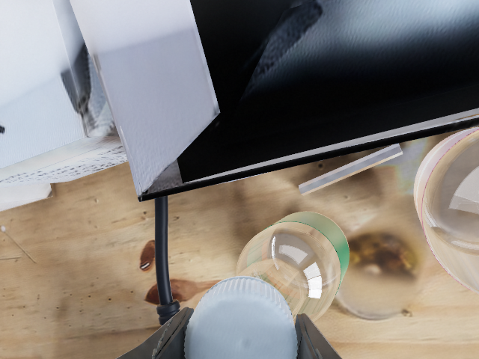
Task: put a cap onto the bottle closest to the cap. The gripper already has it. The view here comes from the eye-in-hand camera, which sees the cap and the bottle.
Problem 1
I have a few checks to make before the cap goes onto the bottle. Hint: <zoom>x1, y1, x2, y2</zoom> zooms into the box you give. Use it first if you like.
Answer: <zoom>150, 189, 320, 359</zoom>
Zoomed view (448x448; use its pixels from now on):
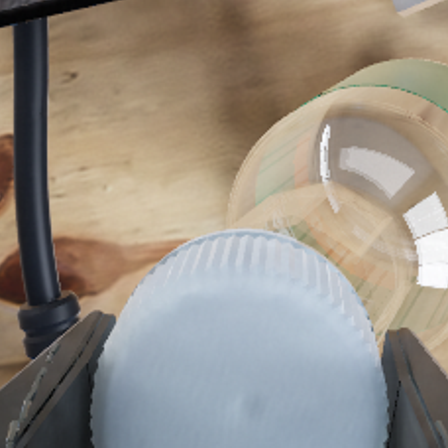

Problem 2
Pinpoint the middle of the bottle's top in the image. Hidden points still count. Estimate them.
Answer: x=284, y=311

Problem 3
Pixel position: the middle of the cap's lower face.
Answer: x=245, y=359

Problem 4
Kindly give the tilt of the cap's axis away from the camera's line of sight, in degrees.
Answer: 15.0

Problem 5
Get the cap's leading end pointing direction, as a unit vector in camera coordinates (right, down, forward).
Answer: [0.04, 0.05, 1.00]

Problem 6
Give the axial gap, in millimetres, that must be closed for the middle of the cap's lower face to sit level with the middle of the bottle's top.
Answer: 16.6 mm

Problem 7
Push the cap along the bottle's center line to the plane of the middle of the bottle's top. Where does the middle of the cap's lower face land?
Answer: x=283, y=314

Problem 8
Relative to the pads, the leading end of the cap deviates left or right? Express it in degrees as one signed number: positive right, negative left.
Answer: -0.6

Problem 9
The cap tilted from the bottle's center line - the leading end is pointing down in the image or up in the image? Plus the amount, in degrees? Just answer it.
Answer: 6.8° down

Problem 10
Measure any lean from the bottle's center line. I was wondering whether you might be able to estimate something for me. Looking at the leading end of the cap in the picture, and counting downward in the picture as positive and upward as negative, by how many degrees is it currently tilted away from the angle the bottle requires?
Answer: +6.8°

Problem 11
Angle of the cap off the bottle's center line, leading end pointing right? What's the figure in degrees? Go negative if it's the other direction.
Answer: -16.1

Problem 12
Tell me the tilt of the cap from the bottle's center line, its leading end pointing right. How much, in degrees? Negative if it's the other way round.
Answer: -16.1

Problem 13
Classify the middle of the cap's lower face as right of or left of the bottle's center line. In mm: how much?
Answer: 0.1 mm left
